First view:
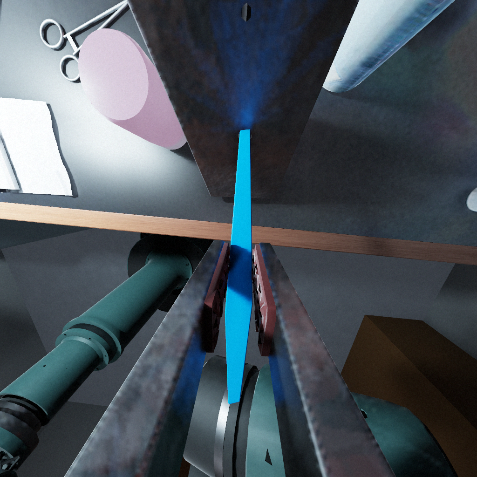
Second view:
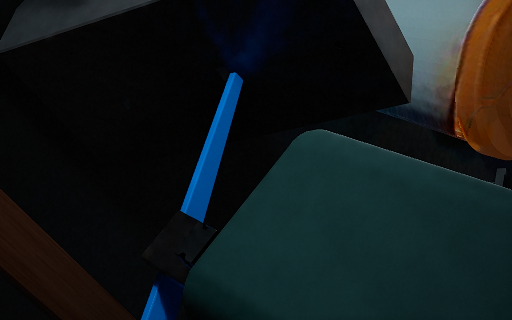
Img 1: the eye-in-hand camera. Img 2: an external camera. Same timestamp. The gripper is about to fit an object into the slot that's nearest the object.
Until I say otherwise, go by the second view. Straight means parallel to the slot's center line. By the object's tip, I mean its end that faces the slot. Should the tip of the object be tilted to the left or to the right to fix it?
The tip should be tilted to the left.
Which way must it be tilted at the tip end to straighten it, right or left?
left
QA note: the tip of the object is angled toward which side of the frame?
Right
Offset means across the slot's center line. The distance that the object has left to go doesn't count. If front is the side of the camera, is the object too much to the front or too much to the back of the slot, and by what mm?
Too much to the front, 3 mm.
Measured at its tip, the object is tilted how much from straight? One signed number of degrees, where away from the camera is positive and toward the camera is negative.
-4°
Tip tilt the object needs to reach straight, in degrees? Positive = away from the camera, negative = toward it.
+4°
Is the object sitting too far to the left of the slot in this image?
No
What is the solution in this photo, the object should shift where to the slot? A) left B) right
A
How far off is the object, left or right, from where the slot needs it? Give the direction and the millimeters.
4 mm right
